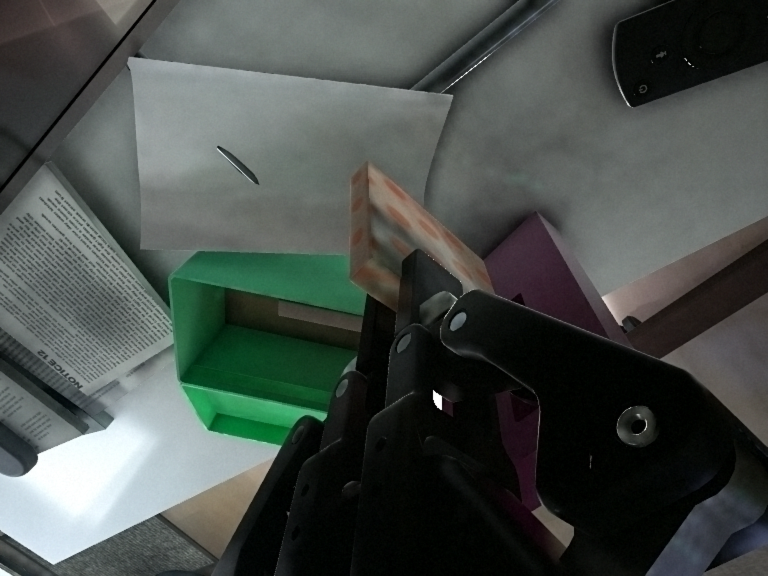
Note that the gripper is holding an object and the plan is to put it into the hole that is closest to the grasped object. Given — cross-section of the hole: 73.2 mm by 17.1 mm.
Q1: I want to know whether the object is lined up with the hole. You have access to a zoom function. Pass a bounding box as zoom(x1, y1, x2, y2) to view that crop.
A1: zoom(220, 120, 620, 520)
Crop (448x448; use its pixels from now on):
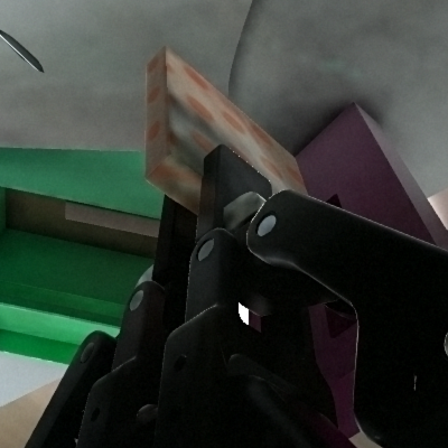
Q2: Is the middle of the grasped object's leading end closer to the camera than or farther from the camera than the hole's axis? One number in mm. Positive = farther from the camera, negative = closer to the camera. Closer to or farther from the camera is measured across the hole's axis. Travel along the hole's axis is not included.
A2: 13.8
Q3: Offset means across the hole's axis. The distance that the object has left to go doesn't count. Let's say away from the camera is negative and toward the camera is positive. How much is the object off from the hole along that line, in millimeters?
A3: -13.8 mm
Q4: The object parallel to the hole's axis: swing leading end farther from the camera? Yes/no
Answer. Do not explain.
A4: No
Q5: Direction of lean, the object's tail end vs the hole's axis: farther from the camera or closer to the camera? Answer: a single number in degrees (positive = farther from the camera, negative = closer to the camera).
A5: -14
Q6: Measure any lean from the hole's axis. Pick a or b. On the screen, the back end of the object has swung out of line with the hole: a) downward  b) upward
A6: a
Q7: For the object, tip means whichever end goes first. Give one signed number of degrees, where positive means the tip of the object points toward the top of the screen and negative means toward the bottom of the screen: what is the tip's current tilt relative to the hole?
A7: 3
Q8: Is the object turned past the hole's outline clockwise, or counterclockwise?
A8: clockwise
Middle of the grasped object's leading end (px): (303, 220)
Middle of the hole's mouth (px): (334, 255)
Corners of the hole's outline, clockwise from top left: (306, 218), (336, 192), (375, 309), (331, 340)
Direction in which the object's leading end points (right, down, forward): [0.75, 0.49, 0.45]
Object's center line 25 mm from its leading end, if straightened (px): (254, 180)
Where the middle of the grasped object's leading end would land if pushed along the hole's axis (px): (324, 237)
